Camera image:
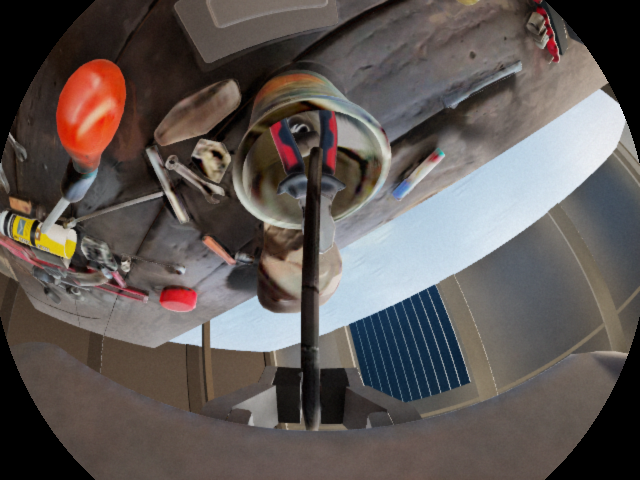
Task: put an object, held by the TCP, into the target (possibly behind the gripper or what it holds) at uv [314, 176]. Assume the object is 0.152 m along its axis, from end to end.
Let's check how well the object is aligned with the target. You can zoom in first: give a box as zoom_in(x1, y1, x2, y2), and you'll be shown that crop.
zoom_in(170, 0, 520, 350)
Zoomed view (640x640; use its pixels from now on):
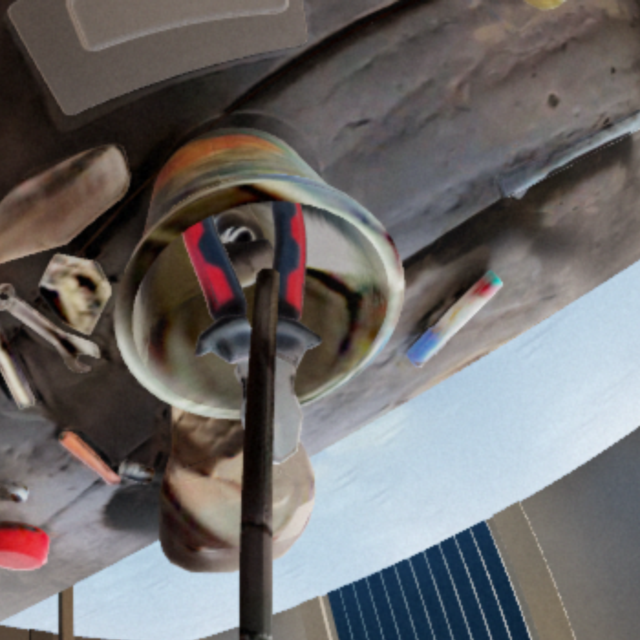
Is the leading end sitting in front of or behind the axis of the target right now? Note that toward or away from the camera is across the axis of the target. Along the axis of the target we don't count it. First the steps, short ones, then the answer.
Leading end at (268, 276), target at (264, 323)
Gap along the axis ≈ 4.0 mm
Pushed straight in, it lands at (265, 270)
Its miss has a component of 50.3 px toward the viewer
Scale that way ≈ 2.28 px/mm
Offset = 50.3 / 2.28 = 22.1 mm
So: In front
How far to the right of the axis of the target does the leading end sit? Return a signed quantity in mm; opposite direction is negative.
6.0
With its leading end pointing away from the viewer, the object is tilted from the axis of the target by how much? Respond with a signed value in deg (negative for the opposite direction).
-10
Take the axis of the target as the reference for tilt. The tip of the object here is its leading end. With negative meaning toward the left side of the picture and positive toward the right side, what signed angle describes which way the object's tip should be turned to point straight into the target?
-14°
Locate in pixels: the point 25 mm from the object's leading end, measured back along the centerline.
(266, 336)
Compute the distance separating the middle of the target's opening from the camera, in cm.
15.5 cm
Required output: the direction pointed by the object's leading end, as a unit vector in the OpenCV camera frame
[0.01, -0.92, 0.40]
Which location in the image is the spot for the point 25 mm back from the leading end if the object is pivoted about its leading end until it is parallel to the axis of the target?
(283, 321)
